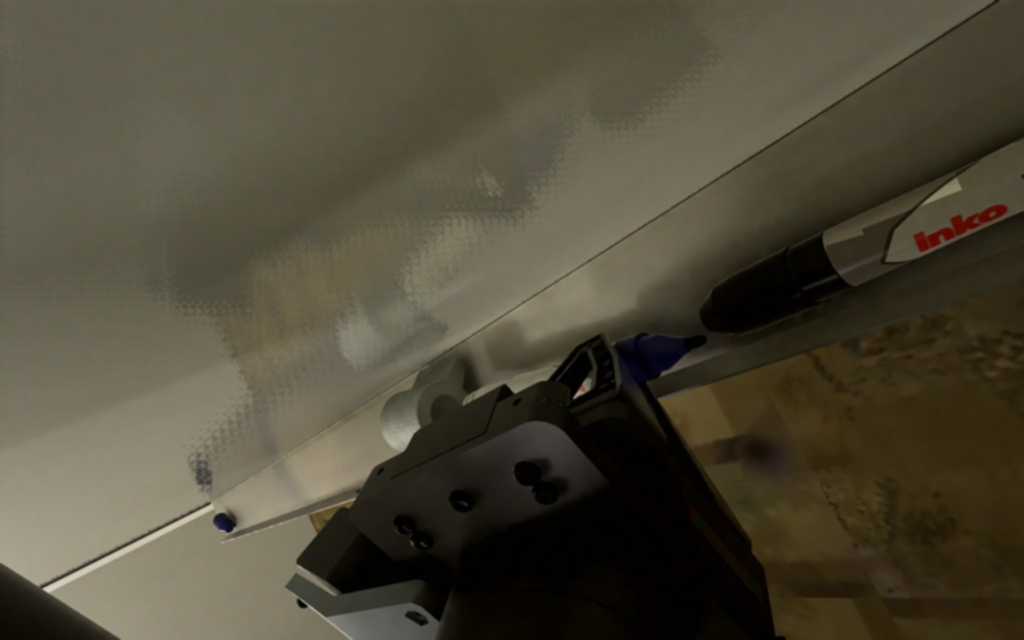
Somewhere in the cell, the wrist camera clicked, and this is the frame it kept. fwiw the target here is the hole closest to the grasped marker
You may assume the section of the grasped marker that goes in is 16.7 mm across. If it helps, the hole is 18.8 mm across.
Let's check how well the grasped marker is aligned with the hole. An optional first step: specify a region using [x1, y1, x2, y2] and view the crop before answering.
[400, 380, 500, 480]
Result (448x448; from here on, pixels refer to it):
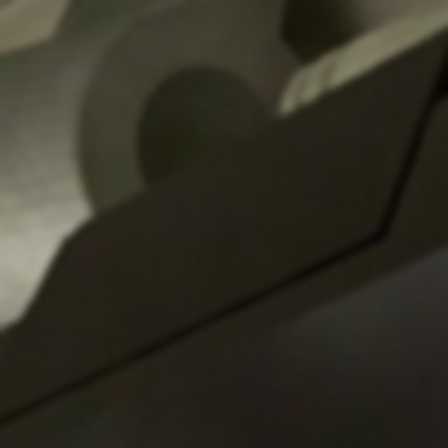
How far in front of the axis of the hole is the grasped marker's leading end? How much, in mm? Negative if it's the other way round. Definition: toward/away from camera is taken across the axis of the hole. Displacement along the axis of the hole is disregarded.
-4.9
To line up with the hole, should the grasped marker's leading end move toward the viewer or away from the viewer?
Toward
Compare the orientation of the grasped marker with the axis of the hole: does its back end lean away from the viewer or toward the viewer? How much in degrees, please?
Away, 2°
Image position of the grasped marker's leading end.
(327, 122)
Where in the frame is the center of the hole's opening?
(208, 148)
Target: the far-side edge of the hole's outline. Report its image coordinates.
(275, 133)
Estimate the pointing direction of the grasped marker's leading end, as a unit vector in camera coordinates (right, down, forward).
[-0.65, 0.29, 0.70]
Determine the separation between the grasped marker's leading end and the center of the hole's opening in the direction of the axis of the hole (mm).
16.4 mm
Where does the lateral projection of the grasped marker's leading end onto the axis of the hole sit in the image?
(291, 129)
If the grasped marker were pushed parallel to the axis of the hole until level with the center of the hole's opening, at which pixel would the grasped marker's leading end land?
(243, 141)
